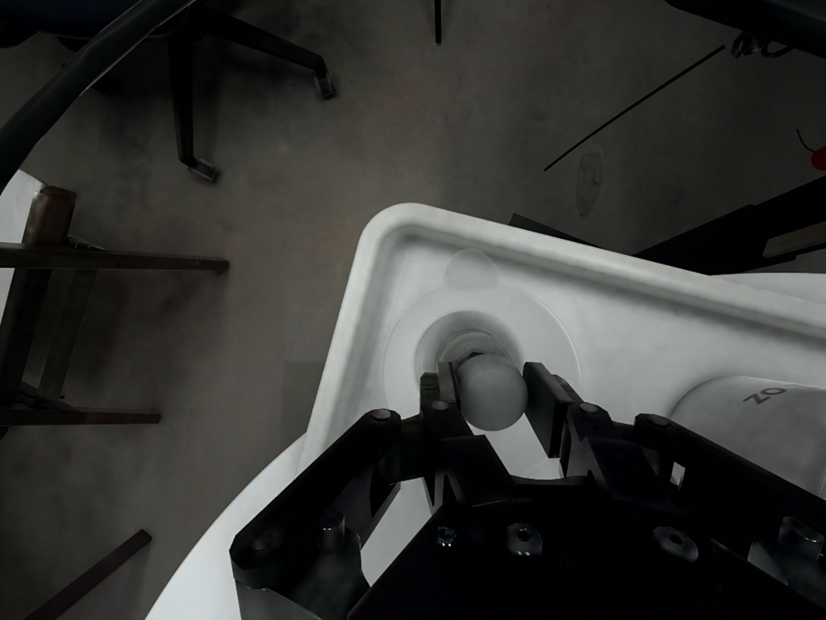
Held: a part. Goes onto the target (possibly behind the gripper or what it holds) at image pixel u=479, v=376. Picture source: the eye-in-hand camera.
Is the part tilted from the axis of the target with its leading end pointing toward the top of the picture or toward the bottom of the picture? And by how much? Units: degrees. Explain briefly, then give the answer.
Leading end at [487, 390]
10 mm back along its center line: [492, 397]
If it were straight, that would be at [490, 393]
The difference has a component of 3.5 px toward the bottom of the picture
At about 2.55 px/mm, that's 3.5 / 2.55 = 1.4 mm
Its rear end leans asin(1.4 / 10) = 8° that way, so its leading end points toward the top of the picture
Final answer: up, 8°
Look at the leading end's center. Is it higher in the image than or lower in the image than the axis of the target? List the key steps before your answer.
Leading end at [487, 390], target at [479, 376]
Gap along the axis ≈ 5.1 mm
Pushed straight on, it lands at [486, 388]
Its miss has a component of 11.9 px toward the bottom of the picture
Scale that way ≈ 2.31 px/mm
Offset = 11.9 / 2.31 = 5.2 mm
Final answer: lower
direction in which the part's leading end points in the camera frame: [0.00, -0.07, 1.00]
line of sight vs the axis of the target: 7°
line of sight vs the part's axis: 19°
